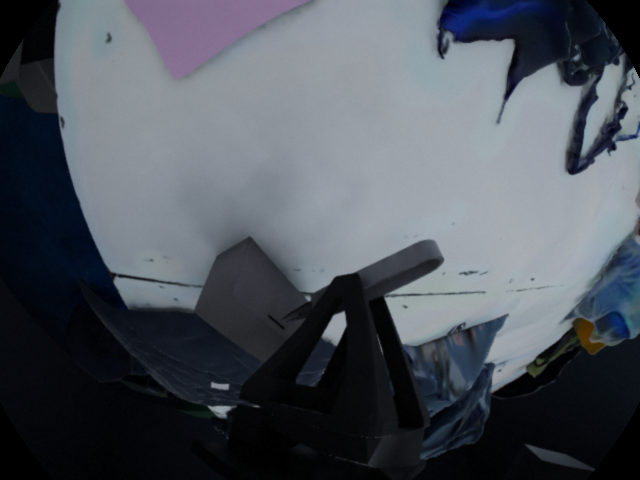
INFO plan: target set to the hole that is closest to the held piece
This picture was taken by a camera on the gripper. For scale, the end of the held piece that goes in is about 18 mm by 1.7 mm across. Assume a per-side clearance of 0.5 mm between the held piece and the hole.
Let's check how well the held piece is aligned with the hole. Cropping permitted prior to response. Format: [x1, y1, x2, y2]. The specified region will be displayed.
[240, 260, 340, 360]
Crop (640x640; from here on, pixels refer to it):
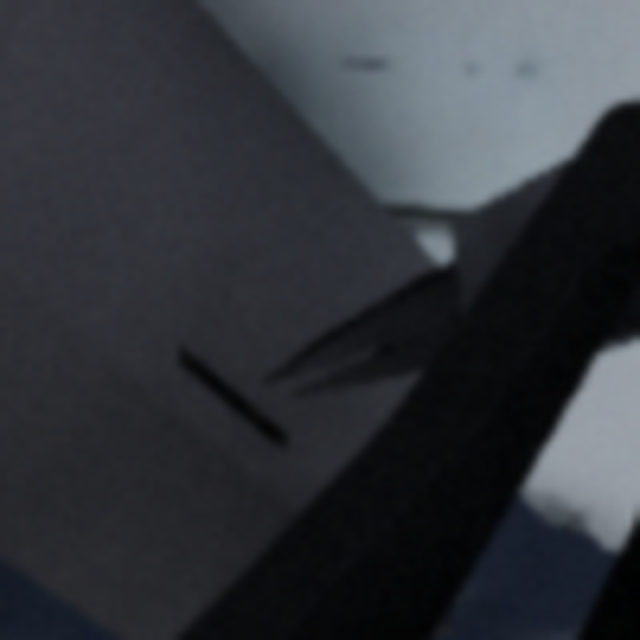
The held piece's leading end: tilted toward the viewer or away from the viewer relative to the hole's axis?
away
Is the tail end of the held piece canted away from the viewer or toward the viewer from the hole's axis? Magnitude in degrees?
toward, 9 degrees
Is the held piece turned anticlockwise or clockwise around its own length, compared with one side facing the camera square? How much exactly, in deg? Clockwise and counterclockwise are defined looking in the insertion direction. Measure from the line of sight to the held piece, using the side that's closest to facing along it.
clockwise, 29 degrees
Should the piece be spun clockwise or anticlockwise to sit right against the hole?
clockwise
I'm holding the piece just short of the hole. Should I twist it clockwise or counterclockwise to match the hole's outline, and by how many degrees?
Clockwise, 15 degrees.
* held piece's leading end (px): [273, 391]
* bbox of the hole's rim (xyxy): [178, 345, 287, 451]
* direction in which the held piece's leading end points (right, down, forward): [-0.81, 0.45, 0.38]
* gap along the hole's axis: 4.9 mm
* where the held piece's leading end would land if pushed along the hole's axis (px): [235, 405]
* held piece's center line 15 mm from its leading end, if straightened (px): [395, 345]
